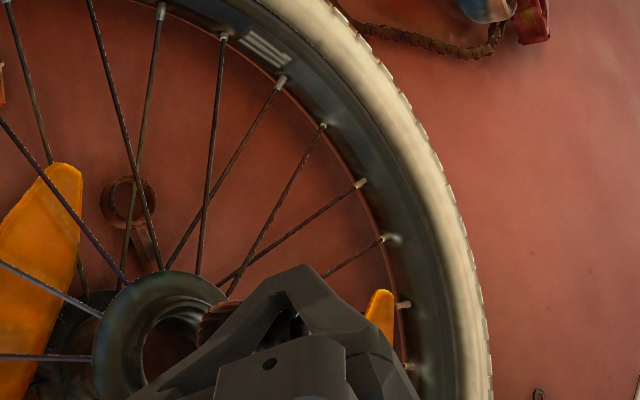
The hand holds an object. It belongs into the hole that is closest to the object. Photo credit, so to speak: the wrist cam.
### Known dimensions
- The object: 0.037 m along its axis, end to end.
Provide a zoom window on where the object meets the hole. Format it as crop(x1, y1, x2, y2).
crop(50, 80, 370, 400)
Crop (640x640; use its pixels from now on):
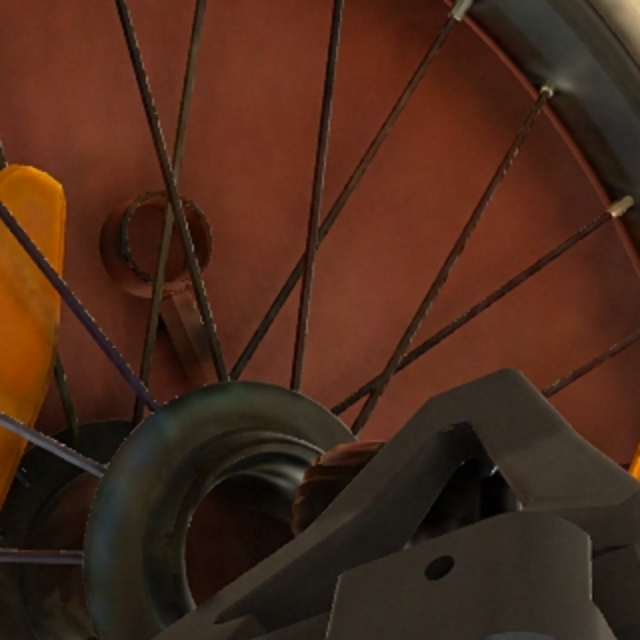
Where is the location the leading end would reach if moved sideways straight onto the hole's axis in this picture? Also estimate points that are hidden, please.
x=381, y=542
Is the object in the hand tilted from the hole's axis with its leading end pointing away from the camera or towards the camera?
towards
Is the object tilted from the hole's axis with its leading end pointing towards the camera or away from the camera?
towards
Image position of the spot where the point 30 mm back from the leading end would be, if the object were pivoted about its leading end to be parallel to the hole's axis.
x=464, y=512
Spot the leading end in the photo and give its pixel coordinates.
x=338, y=527
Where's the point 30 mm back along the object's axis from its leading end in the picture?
x=506, y=507
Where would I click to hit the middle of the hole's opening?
x=280, y=552
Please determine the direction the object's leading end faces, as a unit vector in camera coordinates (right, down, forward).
[-0.83, 0.19, 0.52]
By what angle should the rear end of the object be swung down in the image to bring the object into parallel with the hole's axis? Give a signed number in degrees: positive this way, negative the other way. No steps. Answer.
0
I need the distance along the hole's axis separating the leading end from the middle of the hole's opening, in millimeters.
29 mm
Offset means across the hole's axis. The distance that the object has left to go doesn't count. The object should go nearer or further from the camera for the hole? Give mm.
Further, 7 mm.
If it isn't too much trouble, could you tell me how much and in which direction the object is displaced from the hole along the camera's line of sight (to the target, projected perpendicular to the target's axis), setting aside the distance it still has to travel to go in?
7 mm toward the camera
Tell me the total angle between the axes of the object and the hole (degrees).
16°
